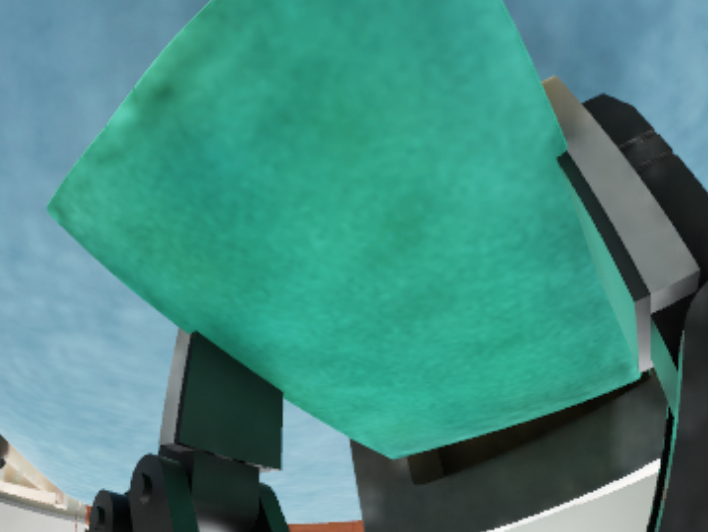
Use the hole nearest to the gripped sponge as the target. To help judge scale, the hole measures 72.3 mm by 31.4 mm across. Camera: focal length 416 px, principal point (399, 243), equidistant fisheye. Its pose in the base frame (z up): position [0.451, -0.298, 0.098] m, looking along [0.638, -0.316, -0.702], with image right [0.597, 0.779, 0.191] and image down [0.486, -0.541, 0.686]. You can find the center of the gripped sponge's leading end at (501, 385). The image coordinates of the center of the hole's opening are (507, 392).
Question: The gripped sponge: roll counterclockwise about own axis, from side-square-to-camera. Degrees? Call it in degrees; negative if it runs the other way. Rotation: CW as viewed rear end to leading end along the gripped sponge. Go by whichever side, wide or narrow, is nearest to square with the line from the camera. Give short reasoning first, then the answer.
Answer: Across its leading end, its midline runs from (391, 419) to (624, 335)
Square to the camera, that would run from (403, 466) to (591, 295)
So it's rolled about 27° clockwise
Final answer: -27

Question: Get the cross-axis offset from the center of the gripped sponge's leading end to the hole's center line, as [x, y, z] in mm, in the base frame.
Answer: [0.0, -1.1, 0.2]

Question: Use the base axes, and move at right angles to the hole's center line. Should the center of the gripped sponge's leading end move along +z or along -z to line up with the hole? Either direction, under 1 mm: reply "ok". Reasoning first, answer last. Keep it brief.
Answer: Move toward the bottom of the picture ≈ 1.0 mm, along [0.00, -0.79, 0.62]
Move to the far side ≈ 0.5 mm, along [0.00, -0.62, -0.79]
z: 1.0 × 0.62 + 0.5 × -0.79 = 0.2 mm
Final answer: ok

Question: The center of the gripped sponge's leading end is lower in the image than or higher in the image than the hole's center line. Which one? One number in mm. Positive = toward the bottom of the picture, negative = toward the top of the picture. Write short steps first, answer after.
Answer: Leading end at (501, 385), hole at (507, 392)
Gap along the axis ≈ 6.3 mm
Pushed straight in, it lands at (510, 390)
Its miss has a component of 3.6 px toward the top of the picture
Scale that way ≈ 3.68 px/mm
Offset = 3.6 / 3.68 = 1.0 mm
Final answer: -1.0

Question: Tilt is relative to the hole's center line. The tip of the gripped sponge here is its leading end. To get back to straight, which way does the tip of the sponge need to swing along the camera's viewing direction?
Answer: Away from the camera

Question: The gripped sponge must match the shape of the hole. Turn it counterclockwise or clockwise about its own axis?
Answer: Counterclockwise

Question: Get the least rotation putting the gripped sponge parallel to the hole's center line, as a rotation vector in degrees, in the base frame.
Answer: [0, 8, 6]

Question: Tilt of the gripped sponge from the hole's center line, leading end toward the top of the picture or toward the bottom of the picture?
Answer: Down

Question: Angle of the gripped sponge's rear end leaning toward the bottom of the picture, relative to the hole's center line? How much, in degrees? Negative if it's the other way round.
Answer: -10

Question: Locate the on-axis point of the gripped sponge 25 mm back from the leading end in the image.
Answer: (459, 340)

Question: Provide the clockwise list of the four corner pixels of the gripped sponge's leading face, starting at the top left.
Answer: (390, 381), (606, 296), (642, 380), (391, 461)

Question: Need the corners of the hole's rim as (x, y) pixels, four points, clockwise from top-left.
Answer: (393, 395), (598, 280), (653, 376), (413, 488)

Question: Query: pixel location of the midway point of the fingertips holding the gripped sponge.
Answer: (374, 224)
